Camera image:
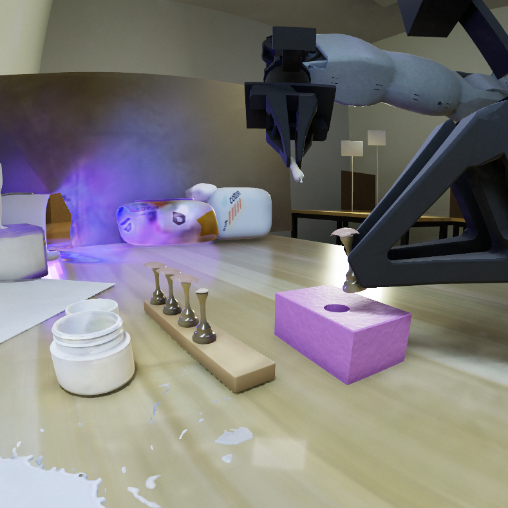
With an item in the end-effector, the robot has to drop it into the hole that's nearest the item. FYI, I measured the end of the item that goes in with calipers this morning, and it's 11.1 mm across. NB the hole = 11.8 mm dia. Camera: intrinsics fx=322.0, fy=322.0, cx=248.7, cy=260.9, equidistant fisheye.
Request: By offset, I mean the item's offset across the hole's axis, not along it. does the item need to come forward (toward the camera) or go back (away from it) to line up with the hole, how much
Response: back, 4 mm
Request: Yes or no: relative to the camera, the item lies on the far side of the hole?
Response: No
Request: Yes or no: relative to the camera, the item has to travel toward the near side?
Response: No
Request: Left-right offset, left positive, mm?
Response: -8 mm
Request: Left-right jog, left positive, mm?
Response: 8 mm
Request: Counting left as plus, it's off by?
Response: -8 mm
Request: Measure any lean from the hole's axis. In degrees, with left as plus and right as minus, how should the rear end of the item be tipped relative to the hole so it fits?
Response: -13°
